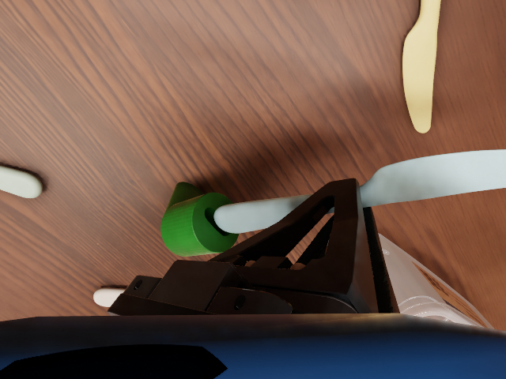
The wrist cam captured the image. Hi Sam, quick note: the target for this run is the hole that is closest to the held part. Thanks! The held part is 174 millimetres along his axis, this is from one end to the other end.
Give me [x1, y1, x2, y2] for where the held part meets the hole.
[170, 150, 310, 290]
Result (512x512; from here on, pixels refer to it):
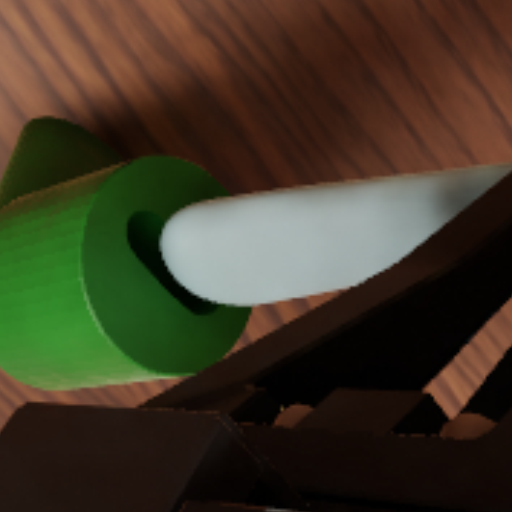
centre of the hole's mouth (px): (174, 263)
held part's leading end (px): (173, 263)
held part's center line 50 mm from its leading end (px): (422, 221)
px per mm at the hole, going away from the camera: 4.5
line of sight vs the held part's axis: 49 degrees
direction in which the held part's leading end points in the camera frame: [-0.81, 0.18, 0.56]
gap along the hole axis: 0 mm
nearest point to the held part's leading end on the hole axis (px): (175, 263)
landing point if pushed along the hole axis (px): (173, 263)
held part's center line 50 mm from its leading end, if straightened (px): (386, 216)
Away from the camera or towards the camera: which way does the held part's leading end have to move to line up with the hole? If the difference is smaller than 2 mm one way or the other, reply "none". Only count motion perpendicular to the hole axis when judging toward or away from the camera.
none
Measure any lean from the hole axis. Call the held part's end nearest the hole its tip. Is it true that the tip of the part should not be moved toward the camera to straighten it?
Yes
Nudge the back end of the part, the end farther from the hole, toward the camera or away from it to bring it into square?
Toward the camera
